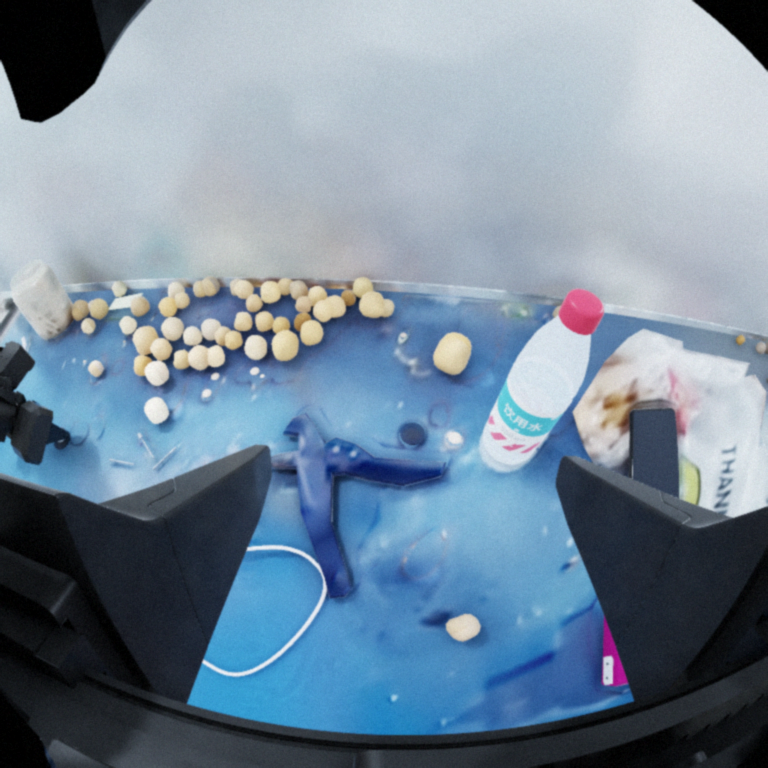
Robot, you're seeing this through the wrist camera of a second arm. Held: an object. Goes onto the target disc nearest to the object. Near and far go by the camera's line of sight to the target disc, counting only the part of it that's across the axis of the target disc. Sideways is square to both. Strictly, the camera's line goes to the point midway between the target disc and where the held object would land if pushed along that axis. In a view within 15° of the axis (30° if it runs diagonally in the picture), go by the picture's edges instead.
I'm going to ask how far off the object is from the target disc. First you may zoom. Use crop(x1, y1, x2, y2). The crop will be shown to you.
crop(10, 390, 110, 490)
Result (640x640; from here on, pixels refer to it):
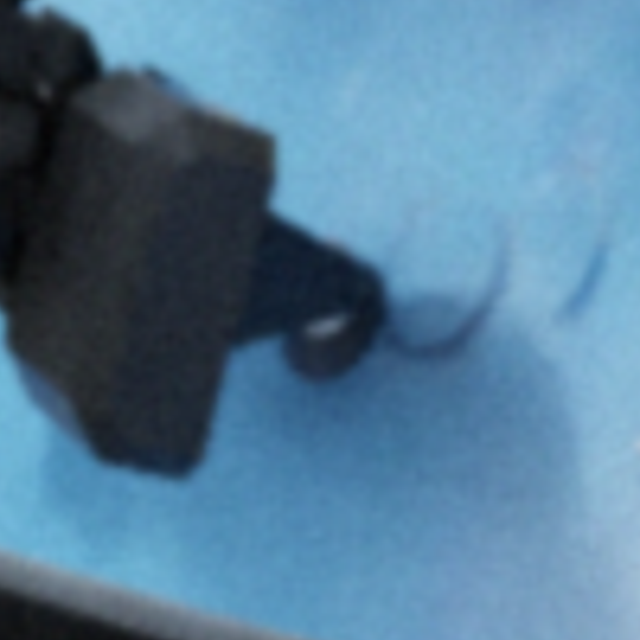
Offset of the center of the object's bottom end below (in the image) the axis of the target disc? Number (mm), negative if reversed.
-5
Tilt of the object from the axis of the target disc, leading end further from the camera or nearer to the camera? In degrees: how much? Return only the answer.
8° nearer
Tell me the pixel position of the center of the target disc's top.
(331, 316)
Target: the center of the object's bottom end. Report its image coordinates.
(334, 292)
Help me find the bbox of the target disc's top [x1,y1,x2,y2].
[281, 255, 381, 379]
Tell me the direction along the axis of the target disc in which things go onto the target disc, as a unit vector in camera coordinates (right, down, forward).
[-0.03, 0.58, 0.81]
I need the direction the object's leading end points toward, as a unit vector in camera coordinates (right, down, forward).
[0.12, 0.56, 0.82]
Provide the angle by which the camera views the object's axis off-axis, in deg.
58
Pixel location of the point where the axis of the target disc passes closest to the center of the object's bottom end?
(319, 306)
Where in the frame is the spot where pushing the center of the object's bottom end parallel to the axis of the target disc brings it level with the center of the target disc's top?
(345, 302)
